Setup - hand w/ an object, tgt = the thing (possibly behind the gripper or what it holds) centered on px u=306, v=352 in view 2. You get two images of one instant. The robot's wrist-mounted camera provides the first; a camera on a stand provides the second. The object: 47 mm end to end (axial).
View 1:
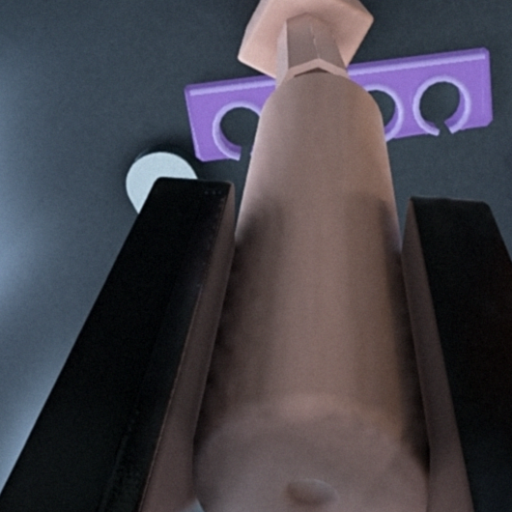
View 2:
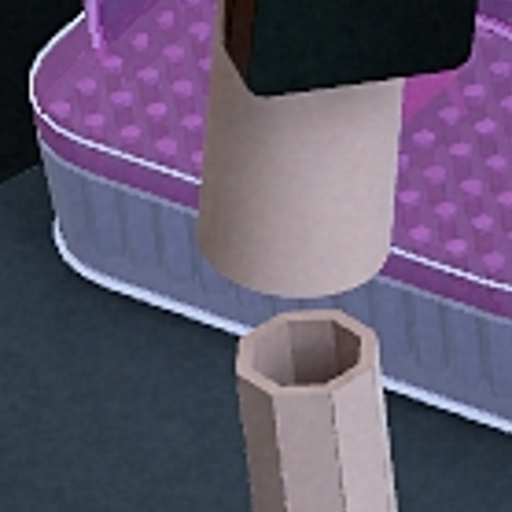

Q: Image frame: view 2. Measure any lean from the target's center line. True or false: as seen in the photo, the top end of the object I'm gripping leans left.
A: False
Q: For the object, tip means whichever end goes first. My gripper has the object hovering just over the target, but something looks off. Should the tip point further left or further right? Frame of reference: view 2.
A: Further right.
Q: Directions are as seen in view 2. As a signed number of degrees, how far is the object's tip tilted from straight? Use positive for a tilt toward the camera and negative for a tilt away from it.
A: -2°
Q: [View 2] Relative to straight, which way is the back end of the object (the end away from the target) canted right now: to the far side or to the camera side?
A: Camera side
